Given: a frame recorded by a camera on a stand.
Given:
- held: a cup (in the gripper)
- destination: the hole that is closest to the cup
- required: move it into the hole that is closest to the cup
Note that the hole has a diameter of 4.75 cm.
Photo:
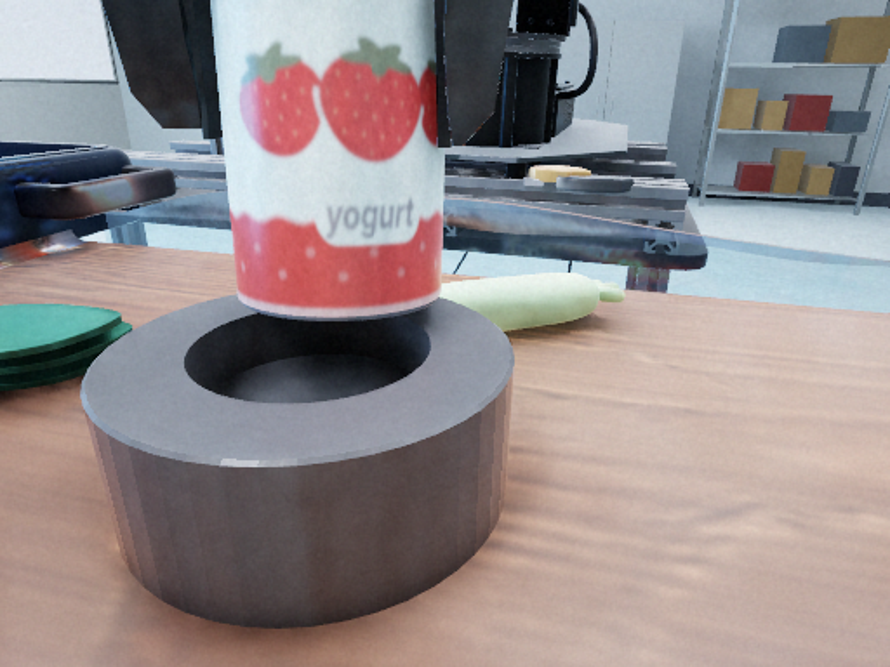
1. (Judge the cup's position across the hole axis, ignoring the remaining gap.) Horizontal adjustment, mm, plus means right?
-7.0 mm
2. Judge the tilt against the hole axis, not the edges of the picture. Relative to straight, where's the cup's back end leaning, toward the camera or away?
It's leaning away from the camera.
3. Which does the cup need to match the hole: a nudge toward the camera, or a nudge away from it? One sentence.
It needs a nudge toward the camera.
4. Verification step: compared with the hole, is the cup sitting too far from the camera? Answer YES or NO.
YES
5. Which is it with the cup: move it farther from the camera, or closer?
Move it closer to the camera, 17.0 mm.
